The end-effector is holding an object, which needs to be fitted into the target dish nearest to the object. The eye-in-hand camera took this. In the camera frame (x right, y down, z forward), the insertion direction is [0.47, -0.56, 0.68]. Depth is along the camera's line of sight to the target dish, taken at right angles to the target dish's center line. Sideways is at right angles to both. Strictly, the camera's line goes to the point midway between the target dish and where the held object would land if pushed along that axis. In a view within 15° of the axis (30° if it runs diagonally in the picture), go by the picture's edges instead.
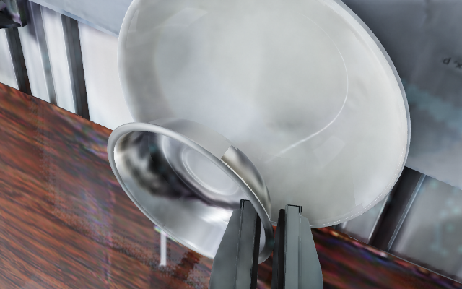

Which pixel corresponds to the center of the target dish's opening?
(246, 113)

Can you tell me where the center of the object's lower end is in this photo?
(210, 169)

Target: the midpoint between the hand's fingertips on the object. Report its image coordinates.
(268, 223)

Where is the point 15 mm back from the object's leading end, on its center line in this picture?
(185, 200)

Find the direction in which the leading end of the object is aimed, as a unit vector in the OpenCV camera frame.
[0.52, -0.65, 0.56]

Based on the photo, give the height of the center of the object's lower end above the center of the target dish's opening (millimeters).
7.2 mm

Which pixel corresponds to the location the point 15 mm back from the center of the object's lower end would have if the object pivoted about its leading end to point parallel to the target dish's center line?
(187, 196)

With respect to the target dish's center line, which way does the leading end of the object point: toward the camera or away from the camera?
toward

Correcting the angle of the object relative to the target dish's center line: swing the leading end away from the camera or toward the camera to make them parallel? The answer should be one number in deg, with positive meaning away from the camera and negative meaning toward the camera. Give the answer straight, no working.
9

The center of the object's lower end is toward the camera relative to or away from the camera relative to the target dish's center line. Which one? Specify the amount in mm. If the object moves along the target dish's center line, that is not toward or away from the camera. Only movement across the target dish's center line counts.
away, 23.9 mm

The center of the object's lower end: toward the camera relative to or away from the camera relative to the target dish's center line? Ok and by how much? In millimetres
away, 23.9 mm

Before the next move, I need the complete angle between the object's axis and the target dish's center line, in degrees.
9°
